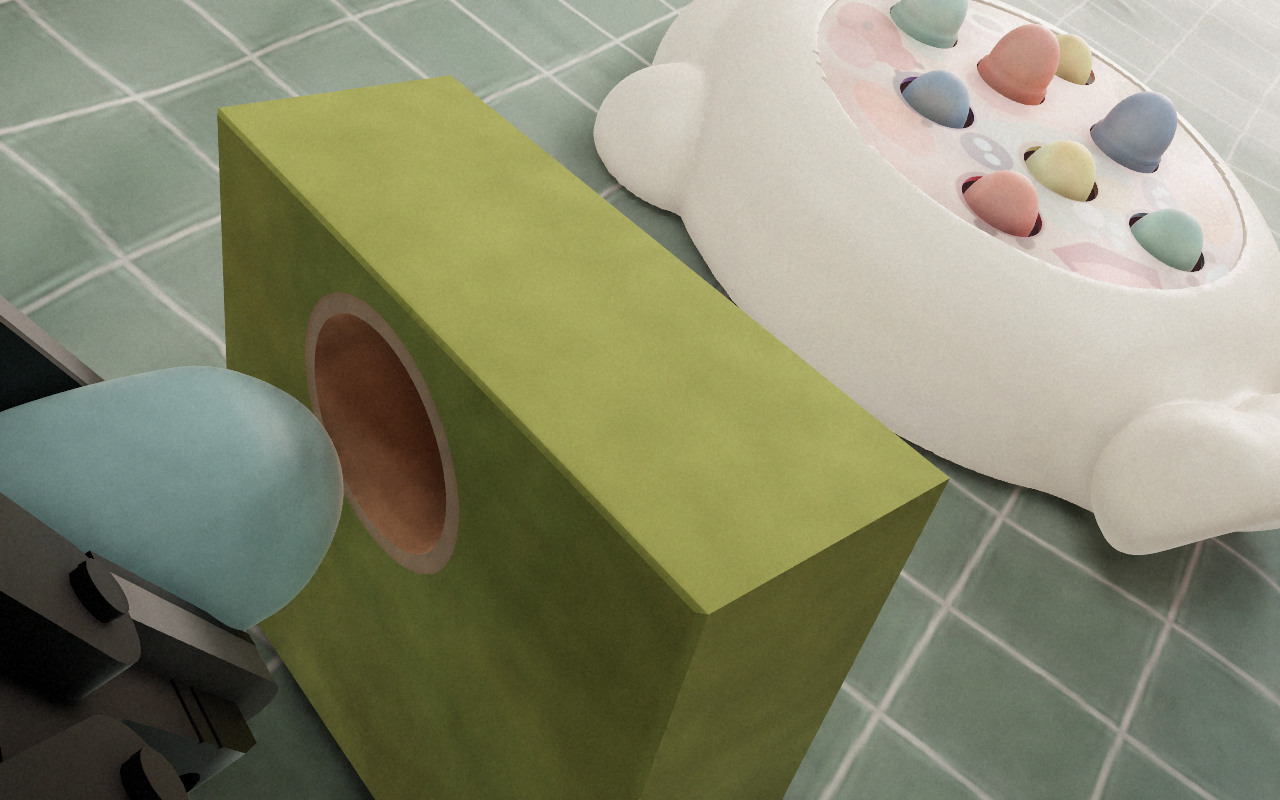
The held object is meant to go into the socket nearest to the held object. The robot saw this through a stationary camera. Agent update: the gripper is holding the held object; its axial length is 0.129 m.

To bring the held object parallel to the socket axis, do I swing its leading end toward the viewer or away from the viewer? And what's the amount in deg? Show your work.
Leading end at (329, 452)
20 mm back along its center line: (163, 512)
If it were straight, that would be at (163, 510)
The difference has a component of 0.9 px away from the viewer
At about 2.24 px/mm, that's 0.9 / 2.24 = 0.4 mm
Its back end leans asin(0.4 / 20) = 1° that way, so its leading end points toward the viewer
Answer: 1 deg away

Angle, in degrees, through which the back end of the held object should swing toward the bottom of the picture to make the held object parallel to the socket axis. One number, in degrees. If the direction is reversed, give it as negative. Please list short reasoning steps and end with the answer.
Leading end at (329, 452)
20 mm back along its center line: (163, 512)
If it were straight, that would be at (163, 510)
The difference has a component of 1.8 px toward the bottom of the picture
At about 9.1 px/mm, that's 1.8 / 9.1 = 0.2 mm
Its back end leans asin(0.2 / 20) = 1° that way, so its leading end points toward the top of the picture
Answer: -1

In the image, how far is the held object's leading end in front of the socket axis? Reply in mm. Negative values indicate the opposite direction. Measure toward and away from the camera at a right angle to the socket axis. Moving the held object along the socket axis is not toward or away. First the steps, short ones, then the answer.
Leading end at (329, 452), socket at (376, 435)
Gap along the axis ≈ 7.4 mm
Pushed straight in, it lands at (384, 433)
Its miss has a component of 8.5 px toward the viewer
Scale that way ≈ 3.28 px/mm
Offset = 8.5 / 3.28 = 2.6 mm
Answer: 2.6

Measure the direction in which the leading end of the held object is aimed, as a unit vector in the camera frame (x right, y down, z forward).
[0.76, -0.30, 0.58]

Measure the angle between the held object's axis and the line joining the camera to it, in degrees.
70

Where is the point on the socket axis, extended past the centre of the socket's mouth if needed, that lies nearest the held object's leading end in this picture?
(322, 454)
